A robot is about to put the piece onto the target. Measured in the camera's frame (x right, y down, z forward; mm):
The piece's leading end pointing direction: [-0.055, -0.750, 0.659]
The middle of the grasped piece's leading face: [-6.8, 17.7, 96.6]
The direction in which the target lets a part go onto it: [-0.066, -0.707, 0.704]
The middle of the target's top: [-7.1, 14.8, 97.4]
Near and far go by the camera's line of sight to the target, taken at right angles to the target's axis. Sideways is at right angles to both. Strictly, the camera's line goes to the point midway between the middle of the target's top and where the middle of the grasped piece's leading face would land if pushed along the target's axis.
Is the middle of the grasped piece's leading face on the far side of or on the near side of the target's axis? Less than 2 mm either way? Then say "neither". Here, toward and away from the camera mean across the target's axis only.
neither
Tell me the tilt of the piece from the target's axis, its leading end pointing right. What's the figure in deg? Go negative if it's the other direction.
0
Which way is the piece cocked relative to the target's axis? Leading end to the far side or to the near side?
near side
